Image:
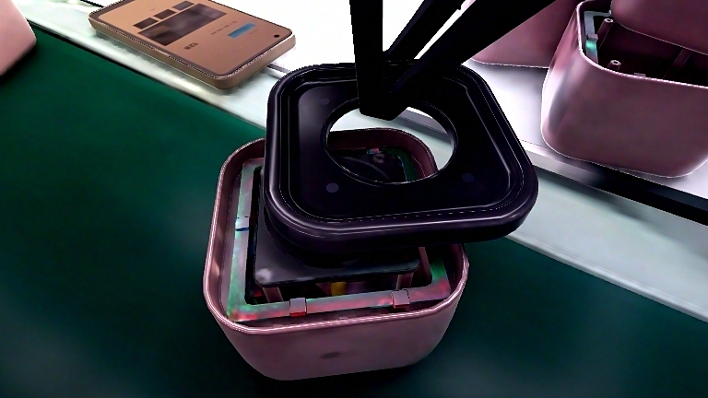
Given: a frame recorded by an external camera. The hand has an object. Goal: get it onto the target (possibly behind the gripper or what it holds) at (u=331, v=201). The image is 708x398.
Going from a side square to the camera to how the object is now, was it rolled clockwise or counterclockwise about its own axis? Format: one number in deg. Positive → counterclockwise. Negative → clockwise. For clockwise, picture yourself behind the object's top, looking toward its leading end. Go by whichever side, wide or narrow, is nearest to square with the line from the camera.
14
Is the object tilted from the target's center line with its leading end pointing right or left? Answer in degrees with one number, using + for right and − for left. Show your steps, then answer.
Leading end at [388, 145]
10 mm back along its center line: [391, 124]
If it were straight, that would be at [390, 124]
The difference has a component of 0.7 px right
At about 2.83 px/mm, that's 0.7 / 2.83 = 0.2 mm
Its top leans asin(0.2 / 10) = 1° that way, so its leading end points left
Answer: -1
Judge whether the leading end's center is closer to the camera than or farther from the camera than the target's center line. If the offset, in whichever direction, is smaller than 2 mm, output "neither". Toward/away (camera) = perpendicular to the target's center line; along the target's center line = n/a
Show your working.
Leading end at [388, 145], target at [331, 201]
Gap along the axis ≈ 3.7 mm
Pushed straight on, it lands at [388, 152]
Its miss has a component of 48.8 px farther from the camera
Scale that way ≈ 2.03 px/mm
Offset = 48.8 / 2.03 = 24.0 mm
Answer: Farther
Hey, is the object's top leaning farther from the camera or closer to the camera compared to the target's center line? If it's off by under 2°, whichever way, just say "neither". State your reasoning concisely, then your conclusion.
If it were straight, the object would be seen about 47° from end-on
It's seen about 47° from end-on
Its top leans 47 - 47 = 0°
Answer: neither
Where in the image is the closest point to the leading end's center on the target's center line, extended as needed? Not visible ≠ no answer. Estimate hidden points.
[331, 194]
